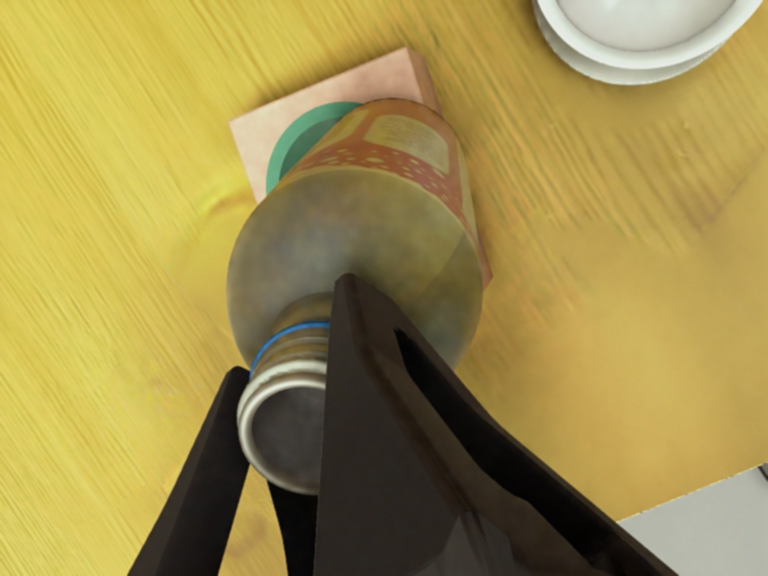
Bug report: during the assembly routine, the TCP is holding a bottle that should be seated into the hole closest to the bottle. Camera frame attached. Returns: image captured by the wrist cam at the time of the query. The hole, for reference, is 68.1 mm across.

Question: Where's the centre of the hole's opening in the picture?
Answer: [344, 191]
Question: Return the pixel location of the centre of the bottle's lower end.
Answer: [392, 173]
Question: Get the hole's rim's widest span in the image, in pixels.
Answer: 145
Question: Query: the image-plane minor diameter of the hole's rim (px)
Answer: 134
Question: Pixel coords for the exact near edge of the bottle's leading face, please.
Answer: [465, 157]
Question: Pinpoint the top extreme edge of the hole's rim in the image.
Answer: [331, 118]
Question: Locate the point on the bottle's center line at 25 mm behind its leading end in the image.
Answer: [388, 187]
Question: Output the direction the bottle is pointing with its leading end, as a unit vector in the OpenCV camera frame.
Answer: [0.09, -0.39, 0.91]
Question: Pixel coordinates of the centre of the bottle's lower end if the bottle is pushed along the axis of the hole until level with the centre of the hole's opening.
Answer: [399, 172]
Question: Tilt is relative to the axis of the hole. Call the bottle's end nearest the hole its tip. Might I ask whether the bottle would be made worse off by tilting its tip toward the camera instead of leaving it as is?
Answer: No
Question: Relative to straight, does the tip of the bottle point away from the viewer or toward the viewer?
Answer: away
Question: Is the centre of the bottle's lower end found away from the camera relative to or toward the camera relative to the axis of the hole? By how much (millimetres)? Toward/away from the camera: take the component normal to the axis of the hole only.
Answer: 28 mm toward
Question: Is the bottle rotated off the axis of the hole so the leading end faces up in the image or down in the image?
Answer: up
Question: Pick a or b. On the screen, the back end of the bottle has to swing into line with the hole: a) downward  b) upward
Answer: b
